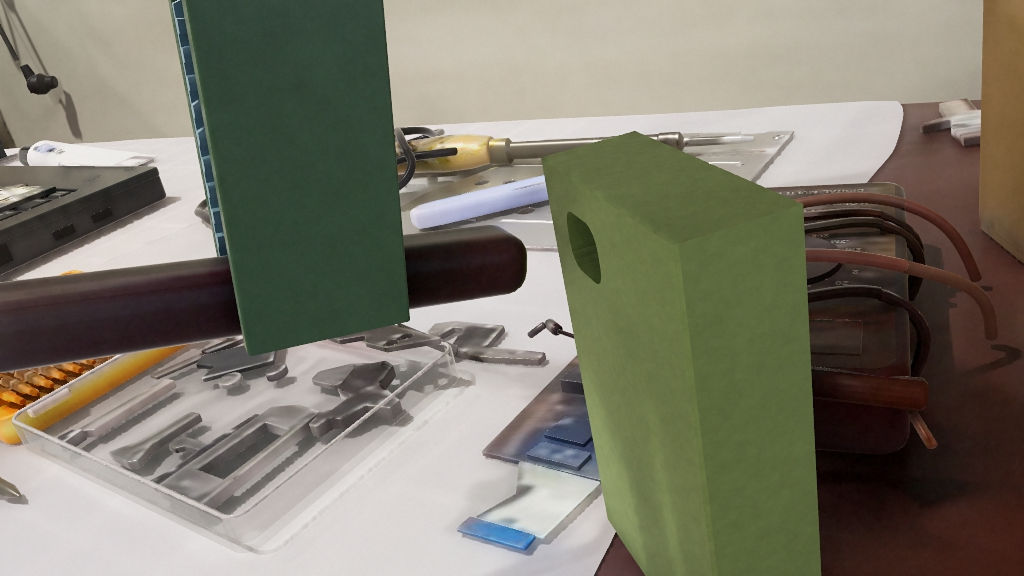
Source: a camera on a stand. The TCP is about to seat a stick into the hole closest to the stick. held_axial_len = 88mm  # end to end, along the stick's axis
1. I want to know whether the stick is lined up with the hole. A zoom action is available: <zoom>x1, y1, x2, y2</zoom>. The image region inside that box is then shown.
<zoom>330, 100, 600, 370</zoom>
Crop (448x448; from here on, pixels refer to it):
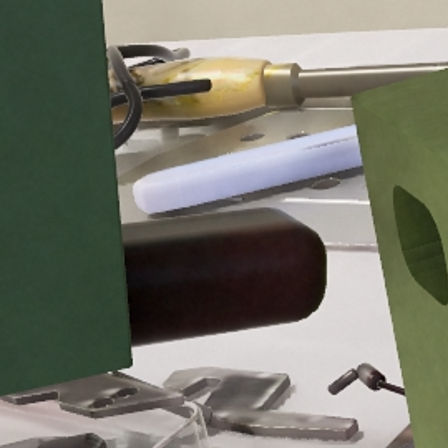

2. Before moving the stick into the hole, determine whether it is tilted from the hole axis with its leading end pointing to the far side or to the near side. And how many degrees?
Far side, 11.9 deg

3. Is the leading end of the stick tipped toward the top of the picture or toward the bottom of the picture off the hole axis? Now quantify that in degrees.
Down, 8.4 deg

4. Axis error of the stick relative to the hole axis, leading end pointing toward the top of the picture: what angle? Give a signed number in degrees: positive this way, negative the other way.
-8.4

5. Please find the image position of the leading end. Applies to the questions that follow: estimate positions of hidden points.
[311, 259]

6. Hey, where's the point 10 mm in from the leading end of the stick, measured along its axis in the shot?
[222, 271]

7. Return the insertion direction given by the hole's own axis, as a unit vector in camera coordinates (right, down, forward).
[0.93, -0.30, 0.20]

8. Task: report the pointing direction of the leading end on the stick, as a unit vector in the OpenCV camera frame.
[0.91, -0.14, 0.40]

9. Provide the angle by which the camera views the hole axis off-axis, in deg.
73.0 deg

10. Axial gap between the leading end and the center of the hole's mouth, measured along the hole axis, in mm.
11.7 mm

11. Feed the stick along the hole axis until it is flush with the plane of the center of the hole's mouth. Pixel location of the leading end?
[413, 227]

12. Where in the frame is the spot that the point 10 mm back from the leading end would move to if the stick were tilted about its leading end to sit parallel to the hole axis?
[221, 286]

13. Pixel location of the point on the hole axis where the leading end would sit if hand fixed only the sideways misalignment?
[318, 276]
